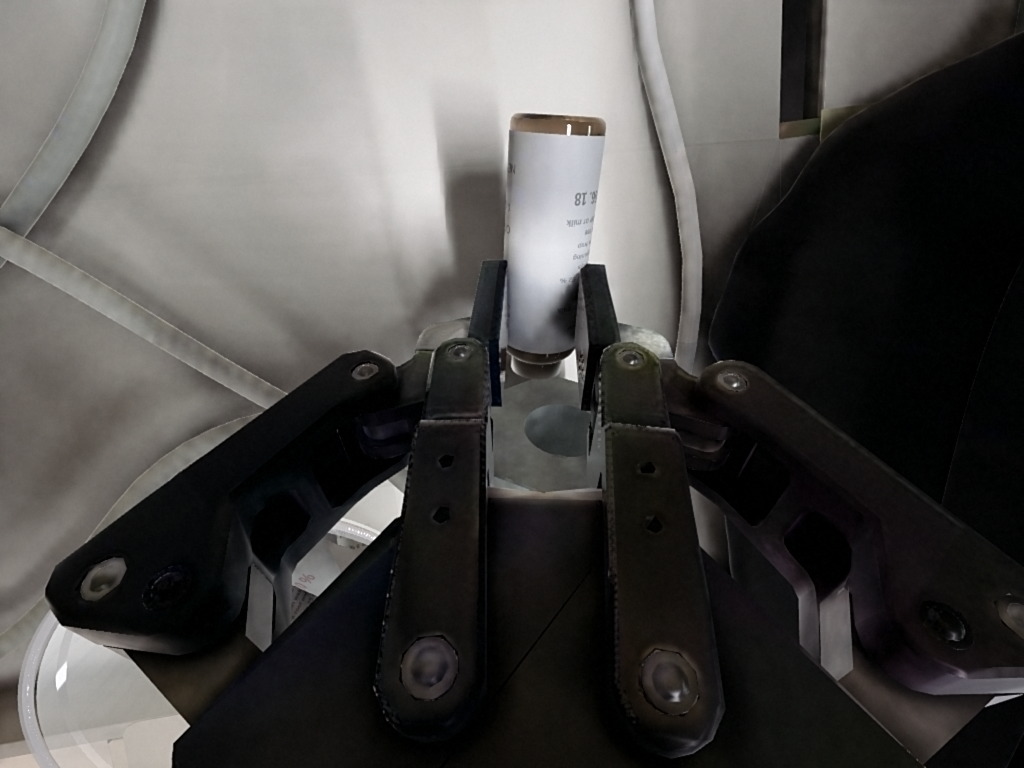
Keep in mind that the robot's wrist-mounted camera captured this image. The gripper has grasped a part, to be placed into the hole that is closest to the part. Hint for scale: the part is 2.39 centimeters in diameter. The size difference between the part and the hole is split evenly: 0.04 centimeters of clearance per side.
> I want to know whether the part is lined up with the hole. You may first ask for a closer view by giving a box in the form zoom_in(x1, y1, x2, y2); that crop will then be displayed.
zoom_in(310, 0, 800, 490)
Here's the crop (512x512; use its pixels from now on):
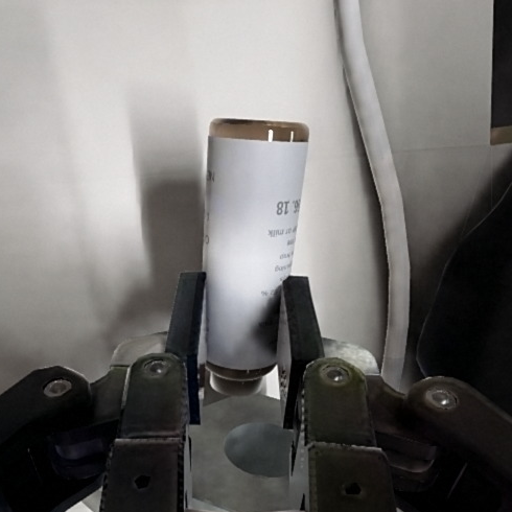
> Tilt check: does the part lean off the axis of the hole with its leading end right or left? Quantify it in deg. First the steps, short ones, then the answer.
Leading end at (236, 383)
50 mm back along its center line: (251, 211)
If it were straight, that would be at (253, 214)
The difference has a component of 2.5 px left
At about 3.98 px/mm, that's 2.5 / 3.98 = 0.6 mm
Its rear end leans asin(0.6 / 50) = 1° that way, so its leading end points right
=> 1° right
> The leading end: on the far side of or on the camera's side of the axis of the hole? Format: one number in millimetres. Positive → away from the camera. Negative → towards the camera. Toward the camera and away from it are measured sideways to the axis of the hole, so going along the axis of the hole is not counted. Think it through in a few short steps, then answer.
Leading end at (236, 383), hole at (265, 448)
Gap along the axis ≈ 11.8 mm
Pushed straight in, it lands at (233, 414)
Its miss has a component of 29.3 px away from the camera
Scale that way ≈ 2.0 px/mm
Offset = 29.3 / 2.0 = 14.6 mm
=> 14.6
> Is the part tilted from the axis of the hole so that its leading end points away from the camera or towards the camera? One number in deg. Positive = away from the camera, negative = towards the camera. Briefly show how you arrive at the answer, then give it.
Leading end at (236, 383)
50 mm back along its center line: (251, 211)
If it were straight, that would be at (253, 214)
The difference has a component of 3.7 px away from the camera
At about 1.0 px/mm, that's 3.7 / 1.0 = 3.7 mm
Its rear end leans asin(3.7 / 50) = 4° that way, so its leading end points towards the camera
=> -4
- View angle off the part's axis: 62°
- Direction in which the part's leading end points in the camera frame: [-0.05, 0.86, 0.51]
